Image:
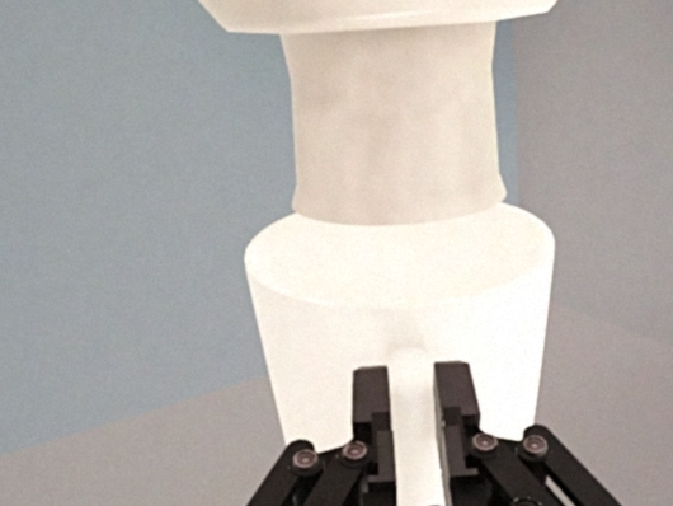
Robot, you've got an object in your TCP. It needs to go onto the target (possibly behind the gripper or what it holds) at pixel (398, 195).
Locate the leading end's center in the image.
(398, 240)
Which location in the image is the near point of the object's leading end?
(402, 308)
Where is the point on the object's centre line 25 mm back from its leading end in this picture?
(402, 316)
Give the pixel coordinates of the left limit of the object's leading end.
(246, 248)
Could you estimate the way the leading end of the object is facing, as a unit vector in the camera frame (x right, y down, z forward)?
[-0.07, -0.93, -0.35]
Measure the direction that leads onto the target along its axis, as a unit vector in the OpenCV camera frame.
[-0.07, -0.96, -0.29]
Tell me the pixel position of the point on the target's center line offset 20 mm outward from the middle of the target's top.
(402, 261)
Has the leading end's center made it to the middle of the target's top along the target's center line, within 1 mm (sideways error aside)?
no
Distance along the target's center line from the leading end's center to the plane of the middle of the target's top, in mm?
13.7 mm
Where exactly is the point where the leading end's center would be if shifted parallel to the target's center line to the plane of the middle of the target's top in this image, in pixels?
(396, 195)
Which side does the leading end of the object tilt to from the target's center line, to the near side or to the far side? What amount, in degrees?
near side, 4 degrees
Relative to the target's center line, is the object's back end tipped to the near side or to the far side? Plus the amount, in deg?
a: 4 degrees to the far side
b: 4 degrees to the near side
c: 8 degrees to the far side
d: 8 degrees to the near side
a
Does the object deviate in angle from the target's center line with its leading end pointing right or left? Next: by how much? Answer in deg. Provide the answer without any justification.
0 degrees
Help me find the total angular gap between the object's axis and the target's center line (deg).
4 degrees
